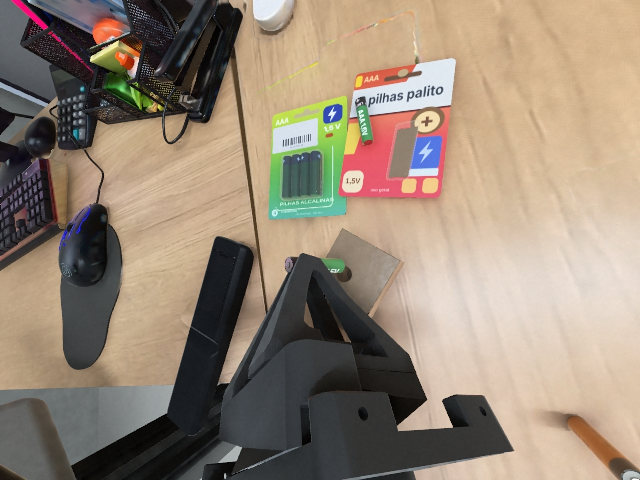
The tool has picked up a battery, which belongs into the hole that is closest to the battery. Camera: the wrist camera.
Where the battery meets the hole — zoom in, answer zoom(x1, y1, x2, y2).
zoom(300, 230, 400, 330)
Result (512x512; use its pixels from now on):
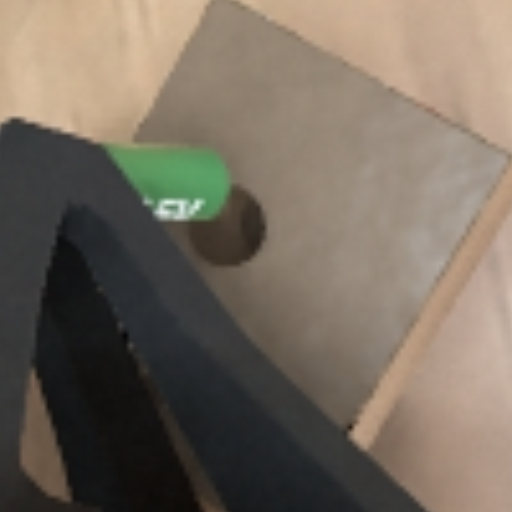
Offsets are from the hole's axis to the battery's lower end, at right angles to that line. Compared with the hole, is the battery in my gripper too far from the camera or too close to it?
It's too far from the camera.
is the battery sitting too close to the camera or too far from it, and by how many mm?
too far from the camera, 1.6 mm
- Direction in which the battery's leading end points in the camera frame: [0.78, 0.09, 0.62]
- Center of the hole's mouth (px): [225, 225]
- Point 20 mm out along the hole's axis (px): [178, 226]
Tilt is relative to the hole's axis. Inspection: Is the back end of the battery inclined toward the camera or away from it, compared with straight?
The back end is inclined 28° away from the camera.
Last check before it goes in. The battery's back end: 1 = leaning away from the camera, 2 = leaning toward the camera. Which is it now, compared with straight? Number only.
1
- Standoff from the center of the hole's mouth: 4.7 mm
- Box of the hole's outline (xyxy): [187, 184, 265, 267]
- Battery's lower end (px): [205, 183]
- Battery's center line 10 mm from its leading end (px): [152, 182]
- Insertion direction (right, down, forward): [0.40, 0.13, 0.91]
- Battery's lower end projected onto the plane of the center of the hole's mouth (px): [215, 184]
